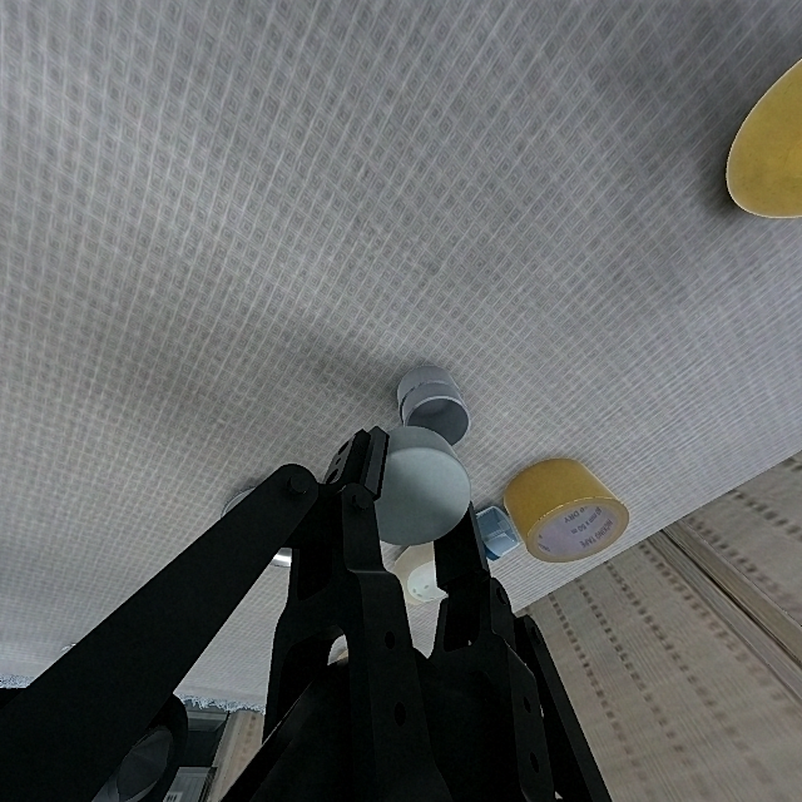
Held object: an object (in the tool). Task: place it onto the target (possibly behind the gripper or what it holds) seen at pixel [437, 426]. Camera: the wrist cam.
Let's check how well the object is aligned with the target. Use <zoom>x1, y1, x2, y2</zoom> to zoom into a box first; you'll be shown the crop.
<zoom>230, 340, 500, 610</zoom>
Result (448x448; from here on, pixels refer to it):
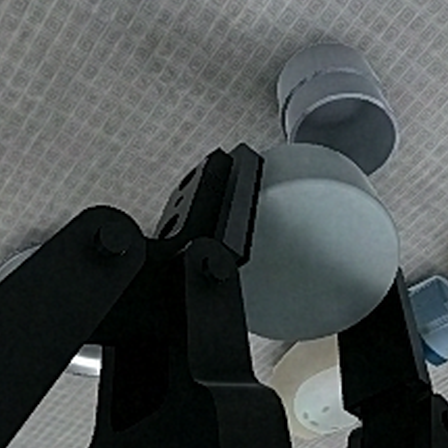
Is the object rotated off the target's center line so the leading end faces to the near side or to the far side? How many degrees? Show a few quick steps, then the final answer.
If it were straight, the object would be seen about 44° from end-on
It's seen about 35° from end-on
Its tail end leans 44 - 35 = 9° to the near side, so its leading end points to the far side
=> Far side, 9 degrees
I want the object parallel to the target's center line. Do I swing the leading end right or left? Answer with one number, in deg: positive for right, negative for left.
5
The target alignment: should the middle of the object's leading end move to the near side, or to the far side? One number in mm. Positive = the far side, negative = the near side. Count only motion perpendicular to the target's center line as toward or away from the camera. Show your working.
Leading end at (294, 219), target at (344, 143)
Gap along the axis ≈ 41.5 mm
Pushed straight on, it lands at (285, 144)
Its miss has a component of 11.3 px to the near side
Scale that way ≈ 2.06 px/mm
Offset = 11.3 / 2.06 = 5.5 mm
=> 5.5
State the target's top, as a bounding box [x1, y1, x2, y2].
[290, 94, 399, 186]
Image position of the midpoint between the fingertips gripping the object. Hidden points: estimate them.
(302, 232)
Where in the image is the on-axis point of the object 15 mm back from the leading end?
(302, 250)
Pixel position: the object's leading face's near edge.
(273, 146)
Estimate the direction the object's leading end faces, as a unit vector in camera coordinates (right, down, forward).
[-0.12, -0.31, 0.94]
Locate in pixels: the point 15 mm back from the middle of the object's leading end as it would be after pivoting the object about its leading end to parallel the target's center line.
(298, 257)
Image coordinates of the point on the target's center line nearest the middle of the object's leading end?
(370, 216)
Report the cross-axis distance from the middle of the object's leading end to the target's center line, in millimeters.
23.8 mm
